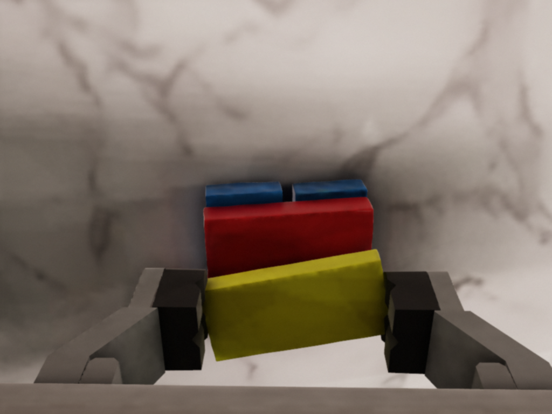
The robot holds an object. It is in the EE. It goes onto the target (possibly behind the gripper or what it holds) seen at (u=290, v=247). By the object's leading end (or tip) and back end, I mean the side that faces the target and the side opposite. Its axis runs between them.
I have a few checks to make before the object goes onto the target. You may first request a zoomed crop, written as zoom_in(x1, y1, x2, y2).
zoom_in(140, 114, 440, 414)
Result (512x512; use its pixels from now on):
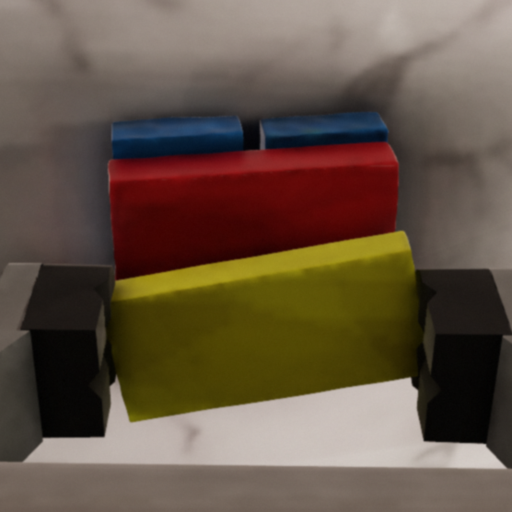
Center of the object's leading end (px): (265, 316)
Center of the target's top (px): (256, 228)
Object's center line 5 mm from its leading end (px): (265, 333)
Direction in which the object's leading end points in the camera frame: [0.02, -0.33, 0.94]
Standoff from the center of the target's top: 12.0 mm
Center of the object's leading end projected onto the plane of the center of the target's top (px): (254, 269)
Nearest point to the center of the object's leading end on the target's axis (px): (267, 272)
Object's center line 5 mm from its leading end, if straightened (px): (270, 337)

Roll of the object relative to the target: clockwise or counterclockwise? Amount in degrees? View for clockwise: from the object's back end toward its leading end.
10 deg counterclockwise

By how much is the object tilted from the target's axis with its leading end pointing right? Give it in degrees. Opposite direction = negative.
6

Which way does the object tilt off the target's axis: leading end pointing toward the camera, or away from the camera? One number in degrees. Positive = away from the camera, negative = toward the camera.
10

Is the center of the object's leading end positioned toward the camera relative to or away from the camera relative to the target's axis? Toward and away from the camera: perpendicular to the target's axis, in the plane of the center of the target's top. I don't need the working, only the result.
Away

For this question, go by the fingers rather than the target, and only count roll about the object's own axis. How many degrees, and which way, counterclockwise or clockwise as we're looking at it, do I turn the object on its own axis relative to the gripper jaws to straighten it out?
11 degrees clockwise
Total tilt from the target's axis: 11 deg
